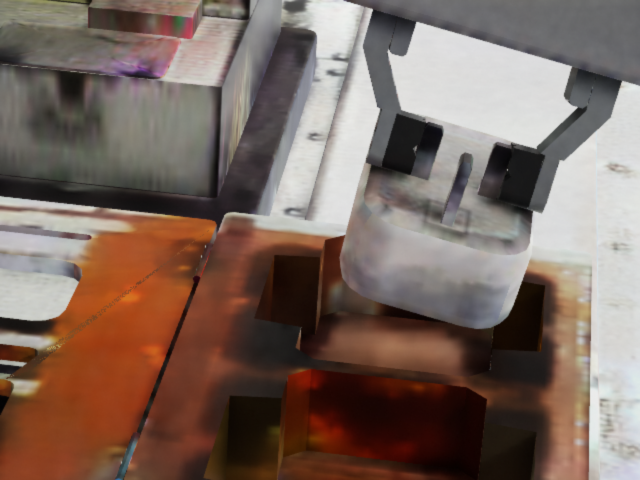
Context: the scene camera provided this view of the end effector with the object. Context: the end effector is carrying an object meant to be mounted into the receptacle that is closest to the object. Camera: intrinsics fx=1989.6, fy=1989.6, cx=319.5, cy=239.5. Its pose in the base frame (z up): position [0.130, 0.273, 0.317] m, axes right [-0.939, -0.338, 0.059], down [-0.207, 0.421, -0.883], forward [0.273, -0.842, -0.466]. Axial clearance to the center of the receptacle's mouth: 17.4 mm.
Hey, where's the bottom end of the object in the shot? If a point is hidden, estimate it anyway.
(428, 256)
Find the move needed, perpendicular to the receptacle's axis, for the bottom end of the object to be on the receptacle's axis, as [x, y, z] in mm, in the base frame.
[6.2, 2.2, 0.0]
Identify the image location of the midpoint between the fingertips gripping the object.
(452, 189)
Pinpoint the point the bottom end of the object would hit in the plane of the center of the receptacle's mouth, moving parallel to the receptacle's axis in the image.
(424, 302)
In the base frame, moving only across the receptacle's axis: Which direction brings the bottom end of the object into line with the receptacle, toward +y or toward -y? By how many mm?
2.2 mm +y
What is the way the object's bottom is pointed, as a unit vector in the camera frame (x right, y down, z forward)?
[-0.24, 0.82, 0.51]
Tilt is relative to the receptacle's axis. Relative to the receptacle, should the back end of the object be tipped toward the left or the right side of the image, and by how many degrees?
Toward the left side, 11 degrees
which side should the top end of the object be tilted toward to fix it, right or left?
left
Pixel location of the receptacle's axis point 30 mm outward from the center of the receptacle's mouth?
(411, 220)
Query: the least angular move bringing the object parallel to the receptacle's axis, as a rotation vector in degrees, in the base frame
[0, 11, 0]
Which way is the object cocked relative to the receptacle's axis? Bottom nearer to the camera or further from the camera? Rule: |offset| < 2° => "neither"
Further
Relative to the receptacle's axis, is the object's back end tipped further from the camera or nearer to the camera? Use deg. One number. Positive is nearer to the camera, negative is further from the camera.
3
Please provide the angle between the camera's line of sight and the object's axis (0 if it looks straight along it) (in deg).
60
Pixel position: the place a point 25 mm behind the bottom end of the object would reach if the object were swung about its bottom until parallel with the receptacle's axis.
(435, 186)
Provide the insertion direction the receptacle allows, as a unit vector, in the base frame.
[0.00, 0.00, -1.00]
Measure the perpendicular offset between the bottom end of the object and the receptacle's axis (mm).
6.6
